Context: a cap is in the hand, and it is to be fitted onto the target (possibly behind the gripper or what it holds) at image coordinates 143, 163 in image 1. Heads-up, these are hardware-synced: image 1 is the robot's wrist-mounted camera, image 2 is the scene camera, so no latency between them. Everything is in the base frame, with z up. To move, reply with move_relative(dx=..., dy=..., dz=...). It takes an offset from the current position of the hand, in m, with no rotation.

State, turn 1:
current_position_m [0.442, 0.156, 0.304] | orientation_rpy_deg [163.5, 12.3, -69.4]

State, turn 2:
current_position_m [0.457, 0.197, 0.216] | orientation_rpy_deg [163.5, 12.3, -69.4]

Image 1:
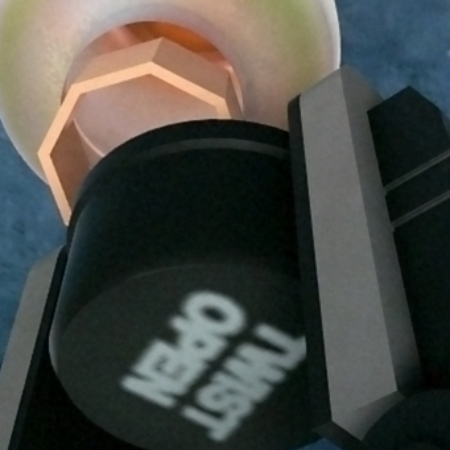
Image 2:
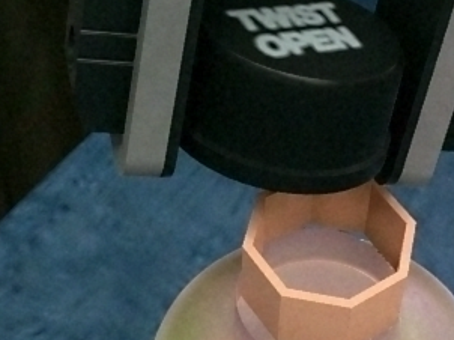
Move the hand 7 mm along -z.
move_relative(dx=0.000, dy=0.000, dz=-0.007)

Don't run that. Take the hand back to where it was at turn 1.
move_relative(dx=-0.015, dy=-0.041, dz=0.088)

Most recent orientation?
[163.5, 12.3, -69.4]
